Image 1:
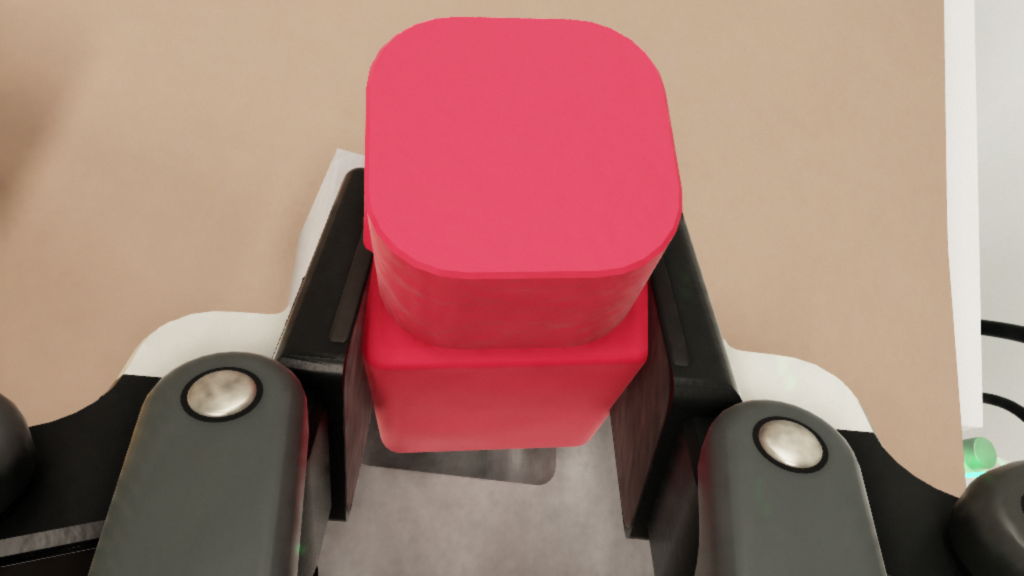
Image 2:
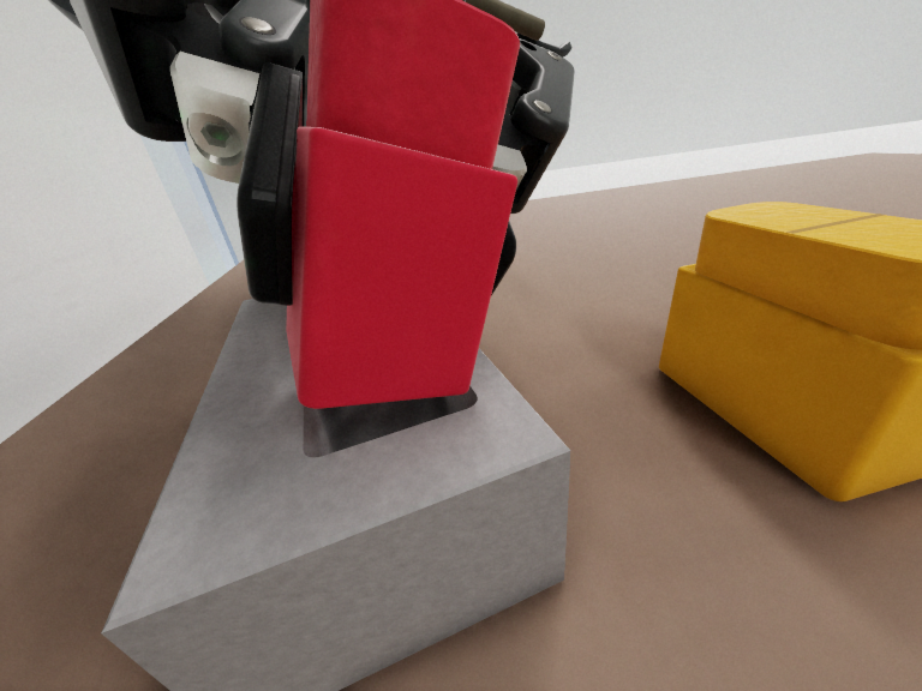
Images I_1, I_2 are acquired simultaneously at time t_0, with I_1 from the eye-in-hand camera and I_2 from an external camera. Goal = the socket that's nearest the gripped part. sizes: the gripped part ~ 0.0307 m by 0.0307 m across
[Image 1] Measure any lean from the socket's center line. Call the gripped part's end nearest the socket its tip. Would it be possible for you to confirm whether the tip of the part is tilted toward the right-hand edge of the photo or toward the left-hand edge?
It is tilted toward the right-hand edge.
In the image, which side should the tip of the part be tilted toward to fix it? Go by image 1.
Left
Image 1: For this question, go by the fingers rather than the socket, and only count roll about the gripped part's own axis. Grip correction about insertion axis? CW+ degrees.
+7°
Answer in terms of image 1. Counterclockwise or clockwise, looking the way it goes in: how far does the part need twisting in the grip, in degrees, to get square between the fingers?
clockwise, 7 degrees
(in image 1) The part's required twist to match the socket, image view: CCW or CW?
CW
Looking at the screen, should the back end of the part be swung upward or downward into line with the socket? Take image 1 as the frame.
downward
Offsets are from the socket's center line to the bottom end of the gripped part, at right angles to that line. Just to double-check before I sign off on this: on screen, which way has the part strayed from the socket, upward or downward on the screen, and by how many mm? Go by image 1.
Upward, 1.5 mm
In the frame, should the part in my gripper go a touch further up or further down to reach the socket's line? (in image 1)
down
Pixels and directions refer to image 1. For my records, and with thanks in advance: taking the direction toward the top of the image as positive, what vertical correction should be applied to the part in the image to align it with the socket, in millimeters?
-1.5 mm
